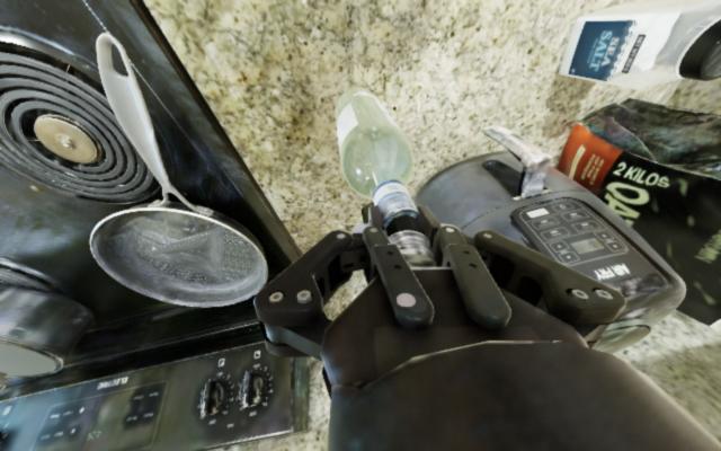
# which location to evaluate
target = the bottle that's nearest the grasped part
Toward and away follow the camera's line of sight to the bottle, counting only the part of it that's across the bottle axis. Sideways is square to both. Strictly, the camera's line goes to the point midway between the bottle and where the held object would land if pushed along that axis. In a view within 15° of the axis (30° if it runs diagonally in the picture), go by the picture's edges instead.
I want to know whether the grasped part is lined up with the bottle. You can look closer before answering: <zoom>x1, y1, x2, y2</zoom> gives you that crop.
<zoom>350, 180, 470, 300</zoom>
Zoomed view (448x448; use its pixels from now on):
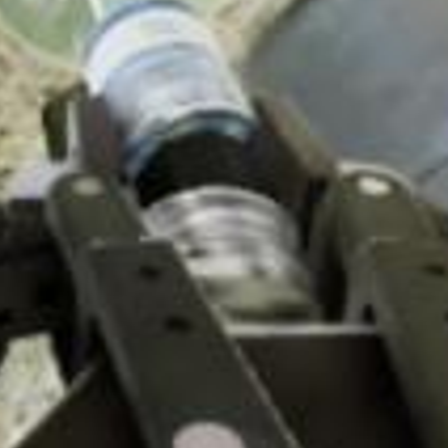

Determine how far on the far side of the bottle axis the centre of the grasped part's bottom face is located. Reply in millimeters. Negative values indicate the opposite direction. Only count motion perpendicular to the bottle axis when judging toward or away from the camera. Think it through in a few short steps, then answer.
Leading end at (205, 250), bottle at (218, 234)
Gap along the axis ≈ 6.5 mm
Pushed straight on, it lands at (195, 223)
Its miss has a component of 18.2 px towards the camera
Scale that way ≈ 3.84 px/mm
Offset = 18.2 / 3.84 = 4.7 mm
Final answer: -4.7

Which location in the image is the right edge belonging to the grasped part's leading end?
(294, 227)

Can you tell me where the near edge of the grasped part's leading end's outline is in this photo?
(182, 190)

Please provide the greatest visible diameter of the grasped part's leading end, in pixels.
180

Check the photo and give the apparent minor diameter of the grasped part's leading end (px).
120

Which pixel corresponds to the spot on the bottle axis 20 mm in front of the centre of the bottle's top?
(253, 324)

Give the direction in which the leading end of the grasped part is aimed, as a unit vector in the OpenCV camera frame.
[-0.01, -0.66, 0.75]

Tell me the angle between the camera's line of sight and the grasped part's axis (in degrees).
48

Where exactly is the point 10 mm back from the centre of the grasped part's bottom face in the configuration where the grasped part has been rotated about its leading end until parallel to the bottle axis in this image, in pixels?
(222, 296)

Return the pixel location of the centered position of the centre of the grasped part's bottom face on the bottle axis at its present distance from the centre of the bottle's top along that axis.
(228, 261)
